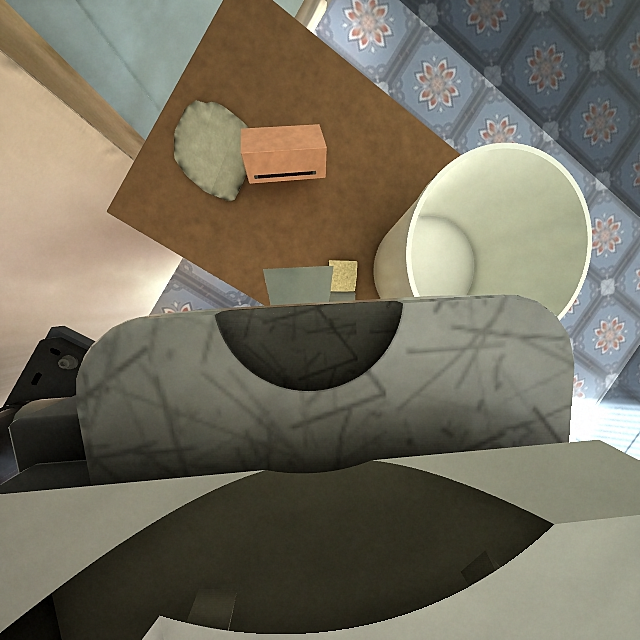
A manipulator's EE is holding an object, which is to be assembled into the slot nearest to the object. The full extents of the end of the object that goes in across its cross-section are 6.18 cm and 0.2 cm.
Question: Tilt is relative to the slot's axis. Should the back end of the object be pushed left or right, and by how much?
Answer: Right, 4°
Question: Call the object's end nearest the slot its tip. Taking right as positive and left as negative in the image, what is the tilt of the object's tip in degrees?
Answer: 4°
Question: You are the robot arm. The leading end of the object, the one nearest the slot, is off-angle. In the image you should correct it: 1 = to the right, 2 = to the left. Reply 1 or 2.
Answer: 2
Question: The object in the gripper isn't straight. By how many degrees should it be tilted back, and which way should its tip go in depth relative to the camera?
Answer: 4°, tip toward the camera
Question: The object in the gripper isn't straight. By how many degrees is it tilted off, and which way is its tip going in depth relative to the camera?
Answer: 4°, tip away from the camera
